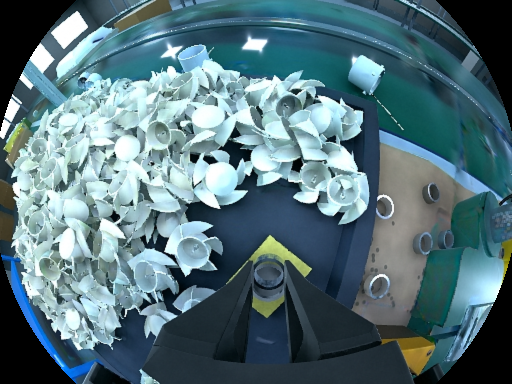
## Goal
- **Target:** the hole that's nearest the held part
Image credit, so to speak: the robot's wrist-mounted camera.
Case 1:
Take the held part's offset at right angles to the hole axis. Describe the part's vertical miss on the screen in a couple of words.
Too far up

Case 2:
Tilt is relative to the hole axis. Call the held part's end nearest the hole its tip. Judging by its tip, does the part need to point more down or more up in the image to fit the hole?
down

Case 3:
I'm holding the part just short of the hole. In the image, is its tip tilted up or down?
Up
